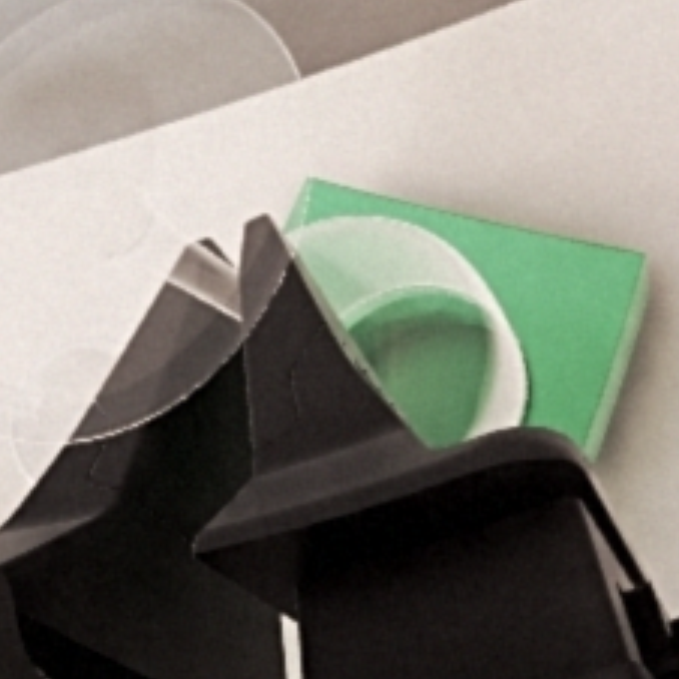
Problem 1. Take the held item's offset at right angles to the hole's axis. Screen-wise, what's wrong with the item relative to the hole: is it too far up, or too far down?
It's too far down on the screen.
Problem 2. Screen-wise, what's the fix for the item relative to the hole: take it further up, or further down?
Take it further up on the screen.
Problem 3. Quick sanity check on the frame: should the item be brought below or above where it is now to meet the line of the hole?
Above
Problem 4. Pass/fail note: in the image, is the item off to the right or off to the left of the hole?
Off to the right
